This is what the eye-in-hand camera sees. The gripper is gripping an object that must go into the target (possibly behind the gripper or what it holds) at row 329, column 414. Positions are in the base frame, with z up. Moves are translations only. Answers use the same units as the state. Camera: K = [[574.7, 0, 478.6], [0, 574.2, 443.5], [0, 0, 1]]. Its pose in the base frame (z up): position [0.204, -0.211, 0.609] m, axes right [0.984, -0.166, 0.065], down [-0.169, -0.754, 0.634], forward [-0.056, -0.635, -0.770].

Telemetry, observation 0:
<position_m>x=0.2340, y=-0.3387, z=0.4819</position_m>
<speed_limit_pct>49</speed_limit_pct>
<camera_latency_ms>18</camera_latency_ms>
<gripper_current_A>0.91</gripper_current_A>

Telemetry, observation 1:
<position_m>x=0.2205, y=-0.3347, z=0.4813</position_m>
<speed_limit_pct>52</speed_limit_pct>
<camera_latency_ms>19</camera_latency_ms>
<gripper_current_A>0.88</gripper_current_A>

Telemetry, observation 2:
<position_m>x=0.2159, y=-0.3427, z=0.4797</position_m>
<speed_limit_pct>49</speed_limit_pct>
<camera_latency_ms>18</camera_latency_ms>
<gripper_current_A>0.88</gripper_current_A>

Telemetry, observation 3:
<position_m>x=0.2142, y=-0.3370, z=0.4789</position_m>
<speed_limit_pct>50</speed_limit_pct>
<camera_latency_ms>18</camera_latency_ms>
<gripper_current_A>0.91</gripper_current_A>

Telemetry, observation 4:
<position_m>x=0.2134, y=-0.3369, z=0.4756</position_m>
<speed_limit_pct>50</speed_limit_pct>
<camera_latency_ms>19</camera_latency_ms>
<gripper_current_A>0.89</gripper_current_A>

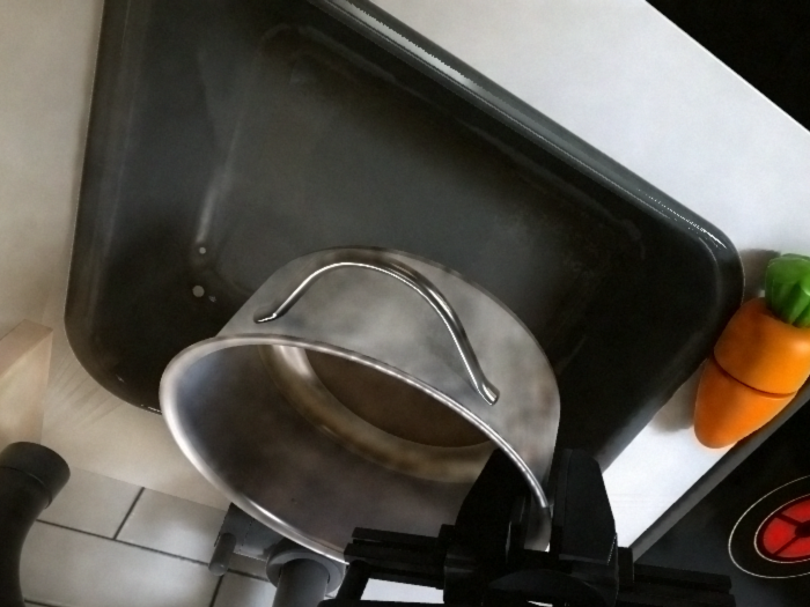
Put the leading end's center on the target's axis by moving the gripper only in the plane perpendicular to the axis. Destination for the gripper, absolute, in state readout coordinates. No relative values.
x=0.2138, y=-0.3378, z=0.4756
